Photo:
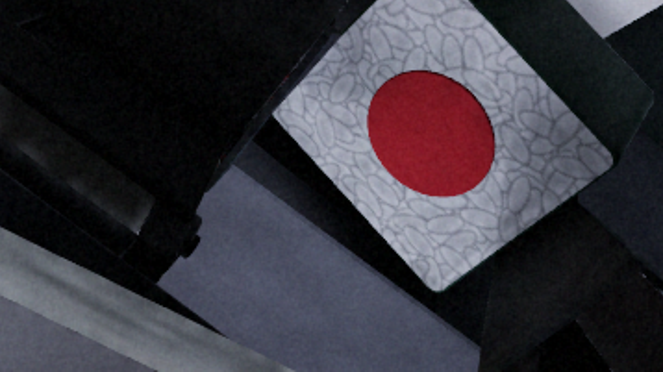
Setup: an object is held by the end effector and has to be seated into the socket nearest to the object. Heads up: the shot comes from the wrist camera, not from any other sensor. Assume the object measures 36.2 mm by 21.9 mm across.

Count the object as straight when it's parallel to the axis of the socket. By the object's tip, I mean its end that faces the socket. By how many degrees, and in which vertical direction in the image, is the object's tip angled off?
2° down

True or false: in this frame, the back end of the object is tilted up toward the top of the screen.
True

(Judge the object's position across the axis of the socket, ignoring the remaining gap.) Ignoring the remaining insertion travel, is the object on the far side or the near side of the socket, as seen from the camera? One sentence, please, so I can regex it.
It is on the near side.

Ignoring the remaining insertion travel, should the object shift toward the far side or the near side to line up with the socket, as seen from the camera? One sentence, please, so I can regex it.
It should shift toward the far side.

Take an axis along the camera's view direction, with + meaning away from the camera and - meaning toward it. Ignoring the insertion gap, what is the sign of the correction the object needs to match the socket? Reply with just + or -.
+

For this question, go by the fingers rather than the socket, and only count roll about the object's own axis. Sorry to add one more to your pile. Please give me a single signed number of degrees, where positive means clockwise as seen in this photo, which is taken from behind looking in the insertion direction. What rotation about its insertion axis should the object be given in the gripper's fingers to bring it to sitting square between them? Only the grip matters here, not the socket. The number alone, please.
-14

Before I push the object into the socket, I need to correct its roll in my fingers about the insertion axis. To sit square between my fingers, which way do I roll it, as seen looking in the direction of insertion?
Counterclockwise

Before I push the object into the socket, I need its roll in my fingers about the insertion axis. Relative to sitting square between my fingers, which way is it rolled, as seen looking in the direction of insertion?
Clockwise

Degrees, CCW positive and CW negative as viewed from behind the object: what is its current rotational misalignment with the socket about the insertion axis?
-20°

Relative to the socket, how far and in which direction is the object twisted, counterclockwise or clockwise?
It's twisted 20° clockwise.

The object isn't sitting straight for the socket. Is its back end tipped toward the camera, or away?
Toward

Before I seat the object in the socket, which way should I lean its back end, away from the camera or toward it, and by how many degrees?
Away from the camera, by 3 degrees.

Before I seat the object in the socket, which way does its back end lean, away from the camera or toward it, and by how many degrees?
Toward the camera, by 3 degrees.

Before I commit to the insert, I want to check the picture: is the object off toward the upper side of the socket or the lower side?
It's off toward the lower side in the picture.
